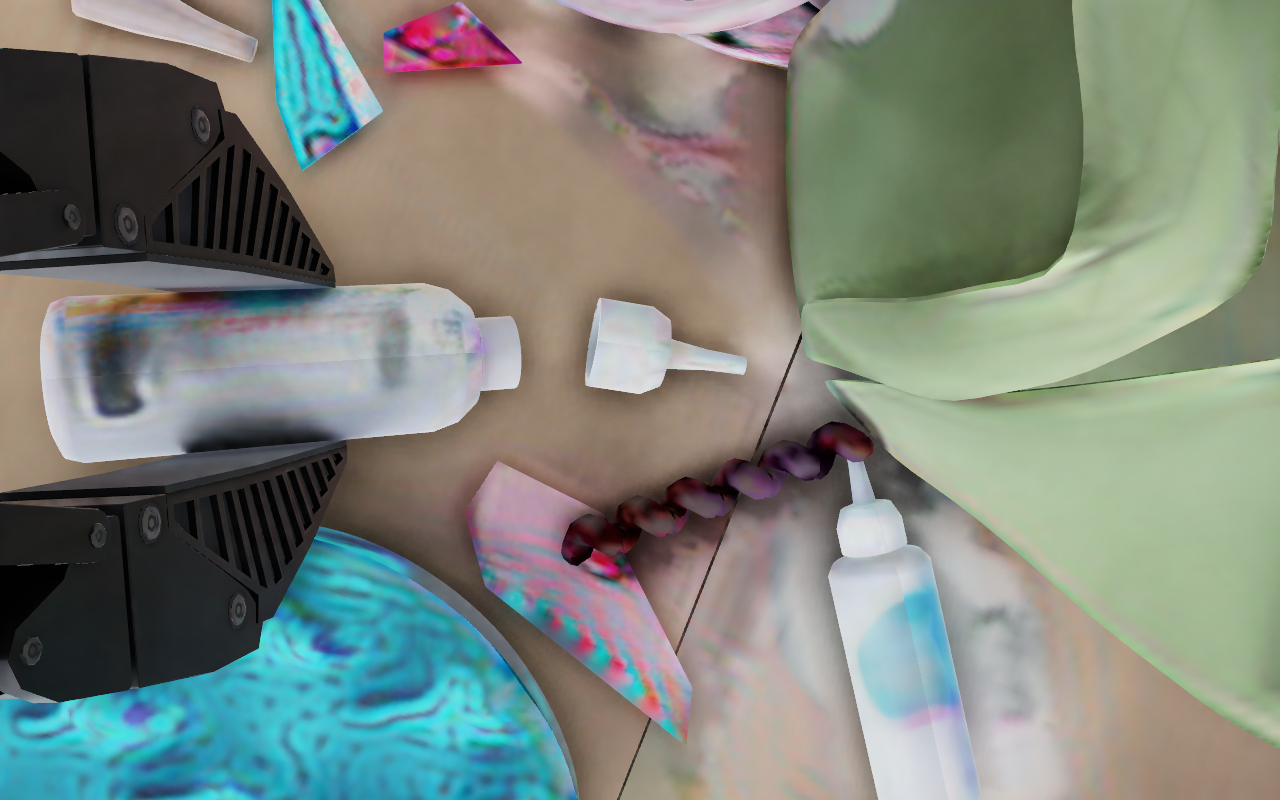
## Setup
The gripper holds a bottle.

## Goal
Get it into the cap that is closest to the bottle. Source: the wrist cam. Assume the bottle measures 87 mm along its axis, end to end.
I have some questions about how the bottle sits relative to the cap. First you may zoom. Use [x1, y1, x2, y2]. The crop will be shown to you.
[200, 140, 700, 640]
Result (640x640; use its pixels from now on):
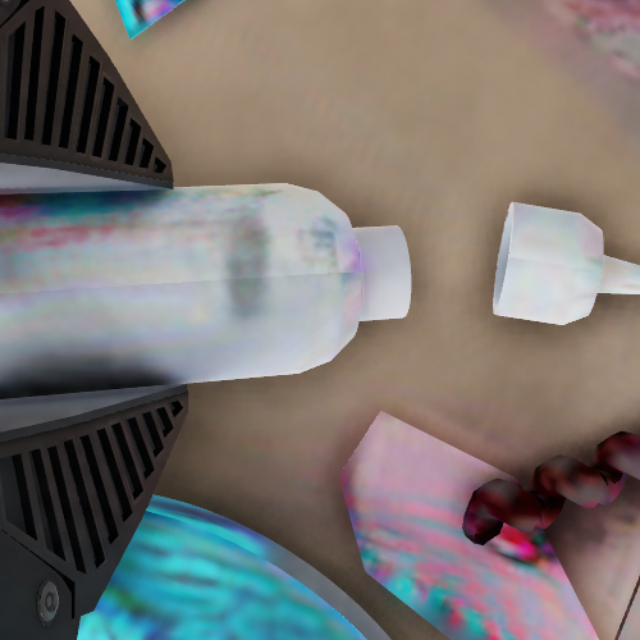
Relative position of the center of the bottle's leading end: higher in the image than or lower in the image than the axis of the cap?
lower
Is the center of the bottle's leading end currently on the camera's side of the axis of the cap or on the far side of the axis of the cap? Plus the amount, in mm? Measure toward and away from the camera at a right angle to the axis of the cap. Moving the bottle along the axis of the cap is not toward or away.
Can't tell exactly from this view: somewhere between 12.0 mm to the camera's side and 1.0 mm to the camera's side. I'd look again from closer, or from another side.
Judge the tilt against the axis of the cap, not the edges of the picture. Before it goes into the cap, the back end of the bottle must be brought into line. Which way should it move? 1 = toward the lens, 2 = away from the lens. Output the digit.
2
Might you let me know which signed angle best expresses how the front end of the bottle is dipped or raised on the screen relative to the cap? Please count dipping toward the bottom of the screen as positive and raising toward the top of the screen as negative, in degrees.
-12.1°
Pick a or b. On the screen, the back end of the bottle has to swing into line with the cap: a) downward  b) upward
b
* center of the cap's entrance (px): (503, 258)
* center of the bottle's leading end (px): (399, 271)
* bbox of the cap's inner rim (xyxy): [494, 210, 512, 305]
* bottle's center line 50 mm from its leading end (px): (82, 292)
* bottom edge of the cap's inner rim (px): (495, 306)
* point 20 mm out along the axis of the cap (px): (388, 240)
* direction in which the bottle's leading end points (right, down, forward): [0.93, -0.08, 0.36]
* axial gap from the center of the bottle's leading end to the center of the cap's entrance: 17.5 mm
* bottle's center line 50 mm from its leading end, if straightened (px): (91, 223)
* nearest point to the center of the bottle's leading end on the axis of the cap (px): (402, 242)
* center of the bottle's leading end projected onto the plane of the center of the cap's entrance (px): (501, 287)
